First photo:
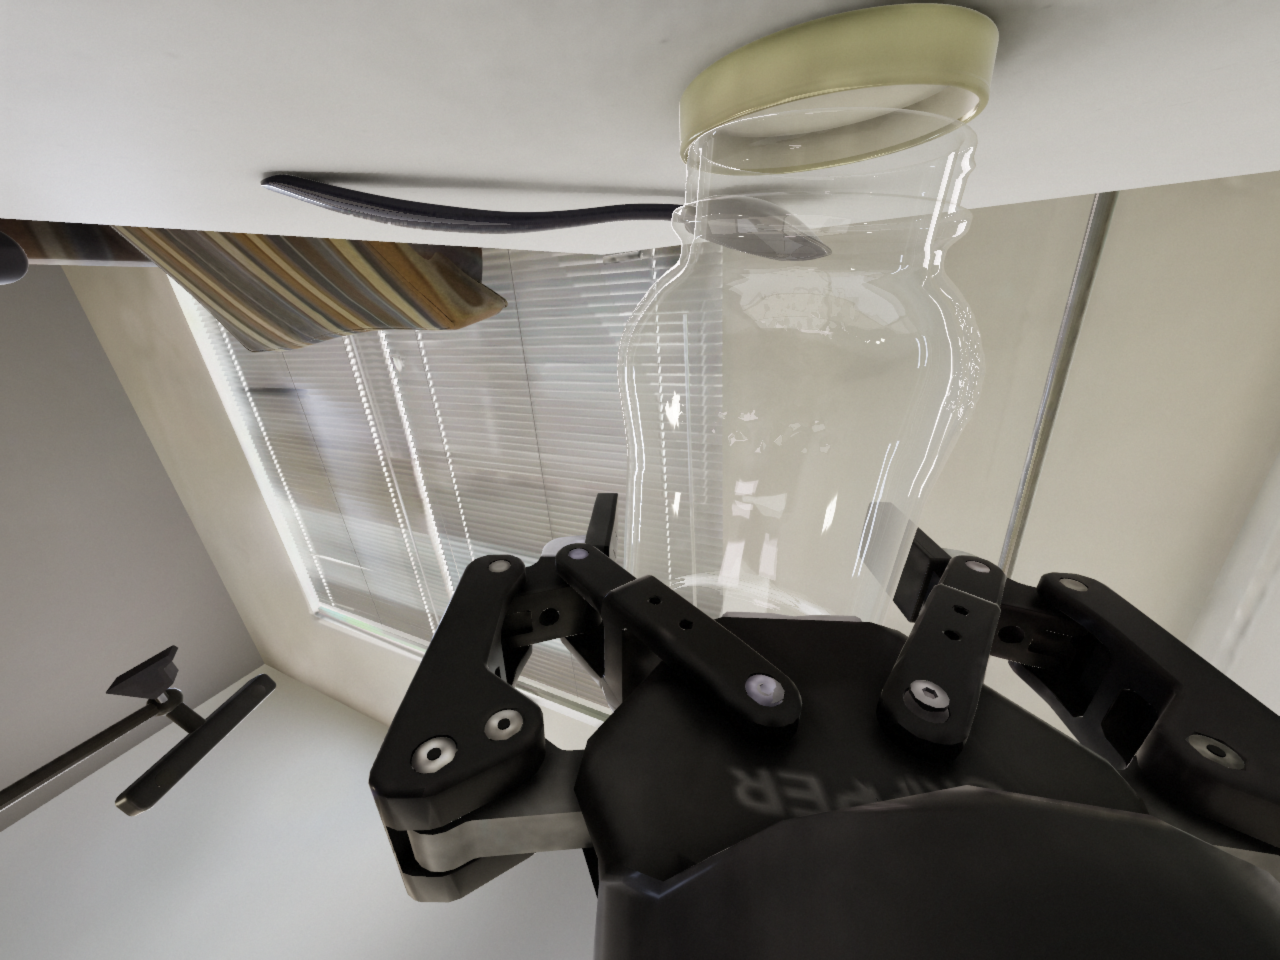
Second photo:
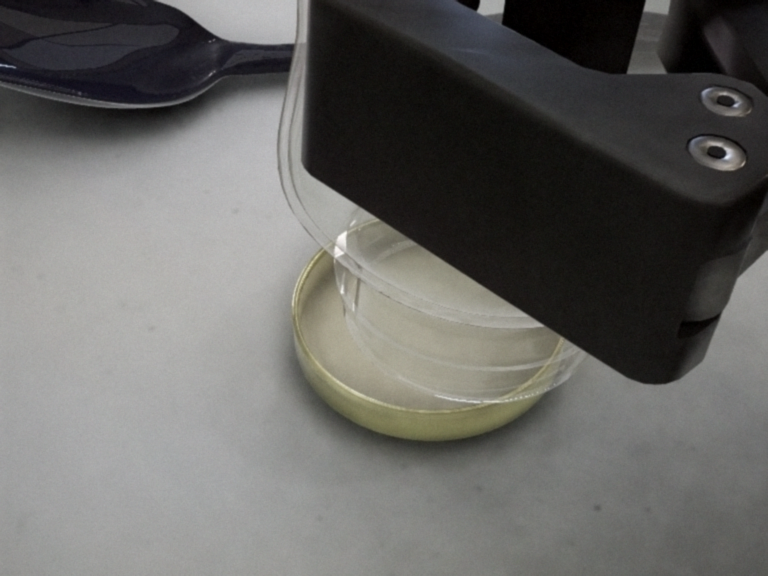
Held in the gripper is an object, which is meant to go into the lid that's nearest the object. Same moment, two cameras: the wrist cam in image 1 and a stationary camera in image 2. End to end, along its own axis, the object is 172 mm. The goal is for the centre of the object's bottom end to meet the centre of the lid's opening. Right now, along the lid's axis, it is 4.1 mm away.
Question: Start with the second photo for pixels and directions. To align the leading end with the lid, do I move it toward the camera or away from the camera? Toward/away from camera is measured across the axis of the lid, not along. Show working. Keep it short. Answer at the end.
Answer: The second photo: leading end at (469, 313), lid at (429, 304)
The first photo: leading end at (821, 149), lid at (817, 141)
Let g be the gap along the axis, d the offset away from the second photo's camera, and s the offset to the right in the second photo
s ≈ 9.4 mm
In the second photo it looks -1.8 mm out along the axis: 0.68 g + 0.74 d - 0.02 s = -1.8
In the first photo it looks 1.6 mm out along the axis: 0.98 g + 0.1 d - 0.19 s = 1.6
Solving: g = 4.1 mm, d = -5.9 mm
Answer: Away
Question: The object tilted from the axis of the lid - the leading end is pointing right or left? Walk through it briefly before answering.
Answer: Leading end at (469, 313)
10 mm back along its center line: (474, 280)
If it were straight, that would be at (471, 283)
The difference has a component of 2.8 px right
At about 4.44 px/mm, that's 2.8 / 4.44 = 0.6 mm
Its back end leans asin(0.6 / 10) = 3° that way, so its leading end points left
Answer: Left
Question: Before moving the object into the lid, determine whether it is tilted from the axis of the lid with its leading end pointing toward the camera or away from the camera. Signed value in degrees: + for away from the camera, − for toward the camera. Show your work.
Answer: If it were straight, the object would be seen about 42° from end-on
It's seen about 48° from end-on
Its back end leans 48 - 42 = 6° away from the camera, so its leading end points toward the camera
Answer: -6
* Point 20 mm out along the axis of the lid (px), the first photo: (811, 235)
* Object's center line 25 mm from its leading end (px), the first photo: (800, 273)
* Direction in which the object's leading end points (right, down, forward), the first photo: [0.04, -0.91, -0.41]
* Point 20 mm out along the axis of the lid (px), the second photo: (432, 244)
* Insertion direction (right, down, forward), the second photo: [0.00, 0.69, 0.73]
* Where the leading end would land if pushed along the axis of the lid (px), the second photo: (468, 324)
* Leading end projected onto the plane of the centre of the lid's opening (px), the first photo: (822, 127)
